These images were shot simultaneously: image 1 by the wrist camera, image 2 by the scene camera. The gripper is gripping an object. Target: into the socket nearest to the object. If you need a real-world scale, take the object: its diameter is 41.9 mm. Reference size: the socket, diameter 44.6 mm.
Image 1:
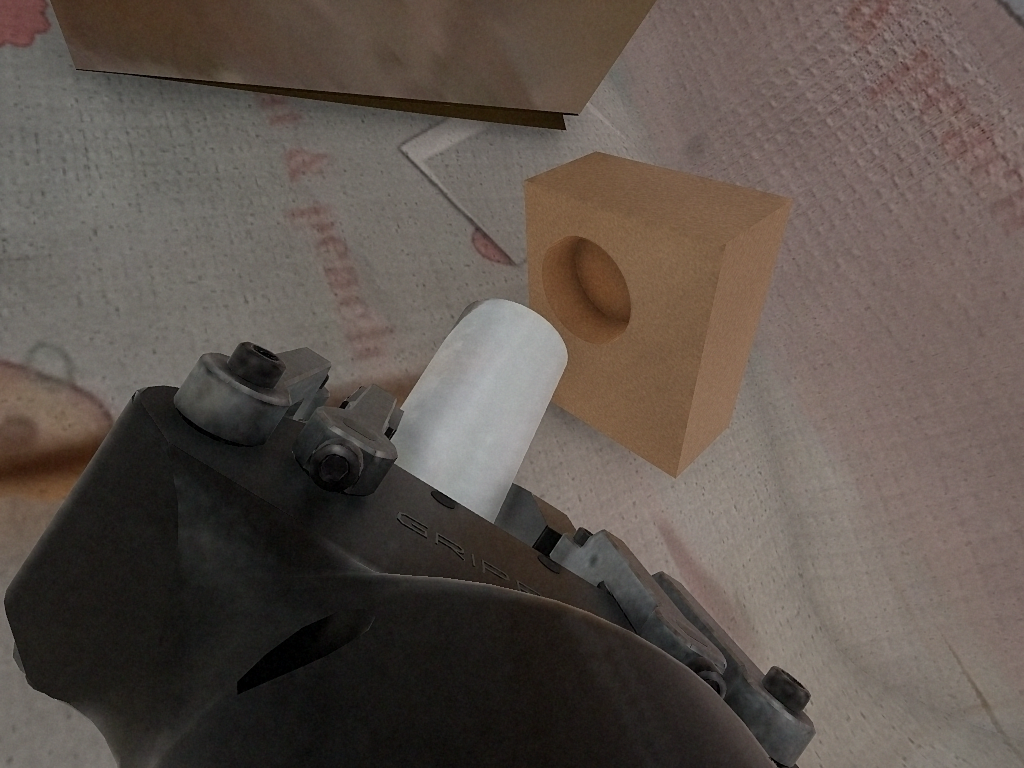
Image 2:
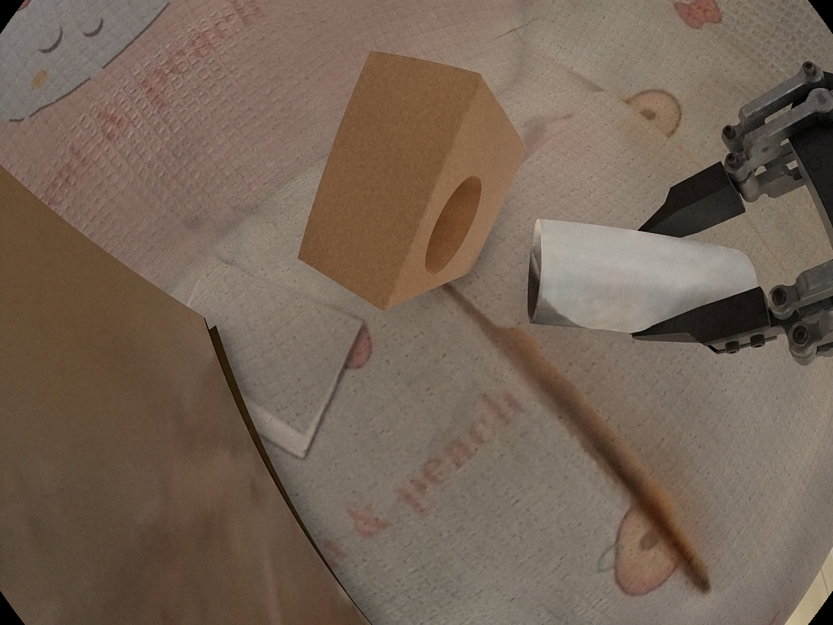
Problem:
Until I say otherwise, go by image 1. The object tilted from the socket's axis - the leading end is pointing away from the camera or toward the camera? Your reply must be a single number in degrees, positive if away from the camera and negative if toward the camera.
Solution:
8
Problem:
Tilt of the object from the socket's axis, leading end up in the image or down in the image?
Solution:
Up
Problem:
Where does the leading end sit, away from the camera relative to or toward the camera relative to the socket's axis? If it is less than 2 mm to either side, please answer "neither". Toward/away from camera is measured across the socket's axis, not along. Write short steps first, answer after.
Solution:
Image 1: leading end at x=512, y=342, socket at x=583, y=292
Image 2: leading end at x=534, y=271, socket at x=455, y=226
Let g be the gap along the axis, d the offset away from image 1's camera, and s the offset downward in image 1
s ≈ 2.4 mm
In image 1 it looks 30.4 mm out along the axis: 0.75 g + 0.66 d = 30.4
In image 2 it looks 1.5 mm across the axis (down is positive): 0.63 d - 0.78 s = 1.5
Solving: g = 35.8 mm, d = 5.4 mm
So: Away
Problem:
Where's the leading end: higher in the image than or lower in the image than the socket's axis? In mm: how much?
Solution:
Lower, 2.4 mm
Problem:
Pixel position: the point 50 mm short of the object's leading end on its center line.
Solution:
x=450, y=455
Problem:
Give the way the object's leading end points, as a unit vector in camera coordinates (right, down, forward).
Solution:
[0.39, -0.75, 0.53]
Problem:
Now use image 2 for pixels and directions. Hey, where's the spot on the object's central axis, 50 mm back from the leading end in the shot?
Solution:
x=646, y=283
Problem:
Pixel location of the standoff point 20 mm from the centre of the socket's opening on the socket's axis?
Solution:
x=499, y=248
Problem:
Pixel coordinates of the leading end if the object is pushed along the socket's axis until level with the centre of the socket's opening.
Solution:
x=457, y=231
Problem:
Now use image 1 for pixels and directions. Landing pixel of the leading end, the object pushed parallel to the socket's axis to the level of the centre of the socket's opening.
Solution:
x=578, y=302
